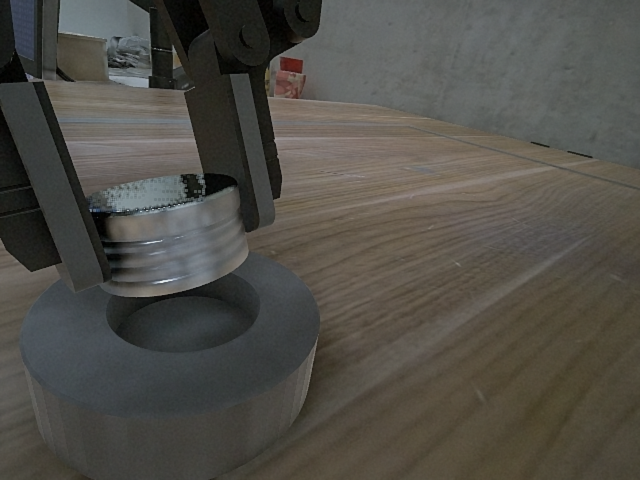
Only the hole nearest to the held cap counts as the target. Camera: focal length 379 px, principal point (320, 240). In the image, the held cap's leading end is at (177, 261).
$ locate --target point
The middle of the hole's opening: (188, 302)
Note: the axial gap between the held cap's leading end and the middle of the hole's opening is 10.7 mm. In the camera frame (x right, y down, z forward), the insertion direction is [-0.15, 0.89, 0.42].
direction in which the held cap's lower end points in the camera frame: [0.08, 0.93, 0.36]
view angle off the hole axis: 55°
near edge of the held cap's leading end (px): (174, 293)
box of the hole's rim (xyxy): [105, 265, 260, 352]
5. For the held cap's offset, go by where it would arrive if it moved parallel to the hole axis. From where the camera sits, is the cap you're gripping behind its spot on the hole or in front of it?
Behind
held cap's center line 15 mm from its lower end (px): (163, 203)
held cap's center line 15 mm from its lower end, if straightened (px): (177, 205)
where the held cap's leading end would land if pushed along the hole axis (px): (177, 296)
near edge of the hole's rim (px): (189, 352)
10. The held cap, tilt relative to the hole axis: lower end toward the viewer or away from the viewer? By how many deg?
toward, 8°
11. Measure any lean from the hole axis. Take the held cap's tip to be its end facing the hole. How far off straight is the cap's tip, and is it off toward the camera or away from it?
8°, toward the camera
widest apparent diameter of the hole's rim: 155 px
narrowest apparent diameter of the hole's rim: 86 px
